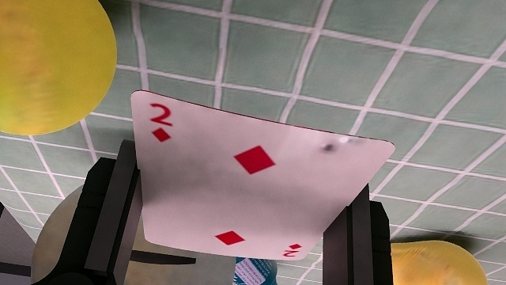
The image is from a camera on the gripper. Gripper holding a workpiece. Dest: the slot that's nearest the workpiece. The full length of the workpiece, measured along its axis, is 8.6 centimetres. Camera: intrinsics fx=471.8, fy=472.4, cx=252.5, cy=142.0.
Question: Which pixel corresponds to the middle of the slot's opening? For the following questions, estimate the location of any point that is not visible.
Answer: (136, 256)

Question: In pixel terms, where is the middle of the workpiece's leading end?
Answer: (224, 253)

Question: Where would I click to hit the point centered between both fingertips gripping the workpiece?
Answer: (242, 182)

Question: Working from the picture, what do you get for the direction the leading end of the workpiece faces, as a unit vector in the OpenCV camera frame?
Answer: [-0.15, 0.52, 0.84]

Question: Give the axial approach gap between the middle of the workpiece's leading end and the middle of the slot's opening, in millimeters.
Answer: 81.0

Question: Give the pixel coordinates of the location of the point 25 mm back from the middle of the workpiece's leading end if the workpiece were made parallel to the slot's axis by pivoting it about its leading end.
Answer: (230, 229)

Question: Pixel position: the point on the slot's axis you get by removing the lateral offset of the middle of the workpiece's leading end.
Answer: (118, 193)

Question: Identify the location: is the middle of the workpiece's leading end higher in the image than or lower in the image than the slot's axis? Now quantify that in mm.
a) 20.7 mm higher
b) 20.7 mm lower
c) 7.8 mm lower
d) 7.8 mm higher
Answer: b

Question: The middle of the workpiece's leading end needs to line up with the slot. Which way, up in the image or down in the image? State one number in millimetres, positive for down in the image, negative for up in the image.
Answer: -20.7

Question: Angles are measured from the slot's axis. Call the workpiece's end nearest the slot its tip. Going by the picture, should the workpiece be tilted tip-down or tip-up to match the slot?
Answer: tip-up

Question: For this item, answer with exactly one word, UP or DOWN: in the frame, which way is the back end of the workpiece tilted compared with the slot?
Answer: UP

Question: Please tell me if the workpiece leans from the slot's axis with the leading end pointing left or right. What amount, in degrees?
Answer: 1° left
